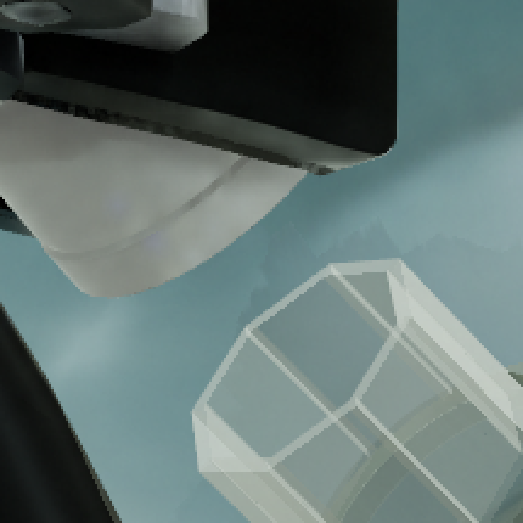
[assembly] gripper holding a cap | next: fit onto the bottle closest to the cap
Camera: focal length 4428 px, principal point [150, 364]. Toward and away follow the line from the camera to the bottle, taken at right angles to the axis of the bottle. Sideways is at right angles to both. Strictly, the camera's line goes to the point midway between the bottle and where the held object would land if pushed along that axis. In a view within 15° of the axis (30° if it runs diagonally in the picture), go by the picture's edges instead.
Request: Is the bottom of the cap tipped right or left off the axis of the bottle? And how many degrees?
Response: 3 deg left

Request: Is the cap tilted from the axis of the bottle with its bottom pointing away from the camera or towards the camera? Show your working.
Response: If it were straight, the cap would be seen about 66° from end-on
It's seen about 68° from end-on
Its top leans 68 - 66 = 2° away from the camera, so its bottom points towards the camera
Answer: towards

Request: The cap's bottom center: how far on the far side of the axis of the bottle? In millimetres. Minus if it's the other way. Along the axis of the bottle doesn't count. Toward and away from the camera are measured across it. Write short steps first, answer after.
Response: Bottom at [212, 172], bottle at [298, 364]
Gap along the axis ≈ 15.0 mm
Pushed straight on, it lands at [326, 290]
Its miss has a component of 34.4 px away from the camera
Scale that way ≈ 5.46 px/mm
Offset = 34.4 / 5.46 = 6.3 mm
Answer: 6.3

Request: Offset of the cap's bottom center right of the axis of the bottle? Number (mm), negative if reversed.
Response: 6.0

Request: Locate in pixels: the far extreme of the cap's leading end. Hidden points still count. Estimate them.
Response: [166, 127]

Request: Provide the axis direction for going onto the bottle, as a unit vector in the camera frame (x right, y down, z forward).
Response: [0.64, 0.64, 0.43]
